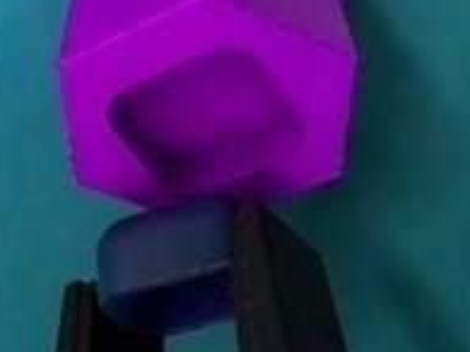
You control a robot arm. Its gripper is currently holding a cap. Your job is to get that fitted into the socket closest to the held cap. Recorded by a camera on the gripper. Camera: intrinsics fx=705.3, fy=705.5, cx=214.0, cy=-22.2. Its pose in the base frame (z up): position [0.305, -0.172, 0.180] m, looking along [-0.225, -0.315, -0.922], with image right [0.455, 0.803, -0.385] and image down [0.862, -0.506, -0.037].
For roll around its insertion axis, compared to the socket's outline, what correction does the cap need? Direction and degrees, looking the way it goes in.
Counterclockwise 14°
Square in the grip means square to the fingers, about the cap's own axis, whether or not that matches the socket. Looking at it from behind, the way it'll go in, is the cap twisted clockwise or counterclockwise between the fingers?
clockwise
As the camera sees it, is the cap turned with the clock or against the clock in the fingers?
with
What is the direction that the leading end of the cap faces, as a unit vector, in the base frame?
[-0.86, 0.02, -0.51]
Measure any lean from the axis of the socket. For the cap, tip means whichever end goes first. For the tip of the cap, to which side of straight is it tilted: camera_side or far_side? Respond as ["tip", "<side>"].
["tip", "camera_side"]
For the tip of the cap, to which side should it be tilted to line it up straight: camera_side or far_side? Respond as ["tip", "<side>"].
["tip", "far_side"]
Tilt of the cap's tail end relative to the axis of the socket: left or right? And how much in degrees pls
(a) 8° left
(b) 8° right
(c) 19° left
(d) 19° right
b
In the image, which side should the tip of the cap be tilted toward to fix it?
Right
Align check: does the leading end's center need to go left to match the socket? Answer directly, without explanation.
no
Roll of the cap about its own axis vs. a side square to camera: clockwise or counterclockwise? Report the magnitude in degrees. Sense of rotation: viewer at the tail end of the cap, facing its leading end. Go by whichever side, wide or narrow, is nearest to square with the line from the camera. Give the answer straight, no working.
counterclockwise, 12°
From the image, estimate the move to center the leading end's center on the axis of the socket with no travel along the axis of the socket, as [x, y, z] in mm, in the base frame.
[-10.5, 17.0, 9.4]
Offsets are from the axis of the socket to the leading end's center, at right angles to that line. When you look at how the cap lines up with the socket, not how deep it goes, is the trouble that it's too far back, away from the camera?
Yes
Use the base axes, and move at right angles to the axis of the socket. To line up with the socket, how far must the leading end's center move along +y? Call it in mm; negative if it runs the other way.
17.0
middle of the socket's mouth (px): [208, 126]
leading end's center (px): [183, 224]
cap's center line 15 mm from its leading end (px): [195, 301]
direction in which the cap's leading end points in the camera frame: [-0.18, -0.73, 0.66]
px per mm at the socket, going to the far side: 3.8
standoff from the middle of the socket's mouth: 5.7 mm
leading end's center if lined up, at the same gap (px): [209, 148]
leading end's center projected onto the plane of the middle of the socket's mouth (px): [183, 201]
